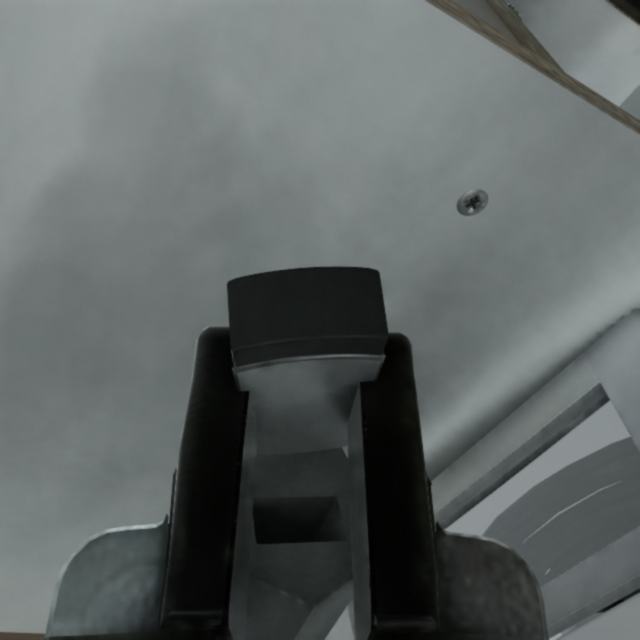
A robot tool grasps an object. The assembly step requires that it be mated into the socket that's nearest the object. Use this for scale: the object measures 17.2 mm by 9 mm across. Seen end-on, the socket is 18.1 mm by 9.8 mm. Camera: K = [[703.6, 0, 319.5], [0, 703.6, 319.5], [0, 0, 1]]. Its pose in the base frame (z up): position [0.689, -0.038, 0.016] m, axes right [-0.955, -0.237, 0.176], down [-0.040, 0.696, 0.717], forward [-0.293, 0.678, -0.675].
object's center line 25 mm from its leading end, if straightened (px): (339, 331)
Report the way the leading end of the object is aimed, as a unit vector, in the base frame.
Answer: [-0.25, 0.90, -0.36]
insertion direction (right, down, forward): [-0.26, 0.69, 0.67]
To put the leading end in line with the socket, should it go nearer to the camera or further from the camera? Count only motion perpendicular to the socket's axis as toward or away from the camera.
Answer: nearer
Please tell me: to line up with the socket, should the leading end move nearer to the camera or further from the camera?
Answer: nearer
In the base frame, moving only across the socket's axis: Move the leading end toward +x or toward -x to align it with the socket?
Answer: -x
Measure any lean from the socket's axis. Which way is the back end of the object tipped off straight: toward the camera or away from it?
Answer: The back end is tipped toward the camera.
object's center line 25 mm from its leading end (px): (302, 387)
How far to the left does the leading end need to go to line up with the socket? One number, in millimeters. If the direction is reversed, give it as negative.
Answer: -6.6
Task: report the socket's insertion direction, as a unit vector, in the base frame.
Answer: [0.02, 1.00, 0.00]
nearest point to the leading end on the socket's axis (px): (329, 453)
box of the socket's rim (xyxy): [250, 496, 347, 544]
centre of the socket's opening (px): (298, 519)
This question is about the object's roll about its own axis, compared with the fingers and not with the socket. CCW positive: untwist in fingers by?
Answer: -6.7°
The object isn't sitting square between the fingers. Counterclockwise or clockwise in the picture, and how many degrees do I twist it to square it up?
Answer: Clockwise, 6.7°
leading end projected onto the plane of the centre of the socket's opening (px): (272, 495)
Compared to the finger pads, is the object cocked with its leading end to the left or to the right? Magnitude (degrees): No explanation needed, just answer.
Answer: left, 0.4°
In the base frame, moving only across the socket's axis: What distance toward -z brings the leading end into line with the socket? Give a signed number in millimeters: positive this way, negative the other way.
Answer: -5.4
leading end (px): (299, 427)
